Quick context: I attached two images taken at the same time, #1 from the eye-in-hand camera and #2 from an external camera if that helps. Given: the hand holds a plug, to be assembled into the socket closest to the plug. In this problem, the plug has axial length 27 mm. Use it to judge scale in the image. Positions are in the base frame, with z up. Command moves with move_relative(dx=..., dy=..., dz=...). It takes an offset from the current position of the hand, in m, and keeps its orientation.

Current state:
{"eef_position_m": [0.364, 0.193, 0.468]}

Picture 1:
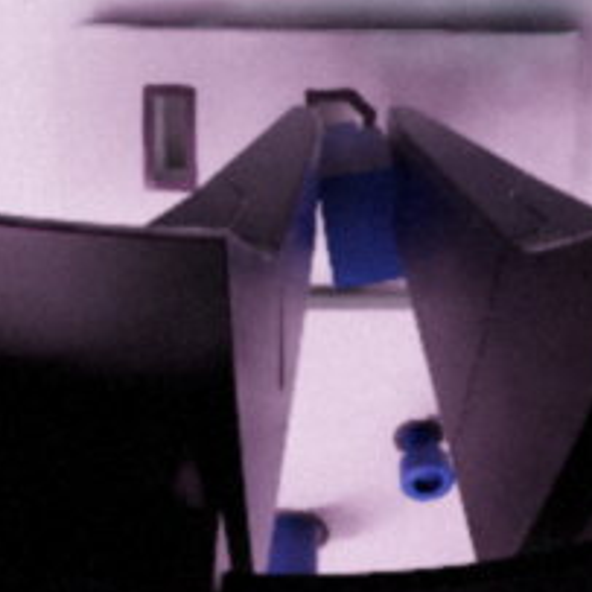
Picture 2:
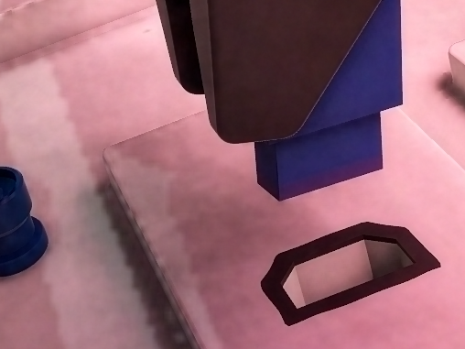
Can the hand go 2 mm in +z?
move_relative(dx=0.000, dy=0.000, dz=0.002)
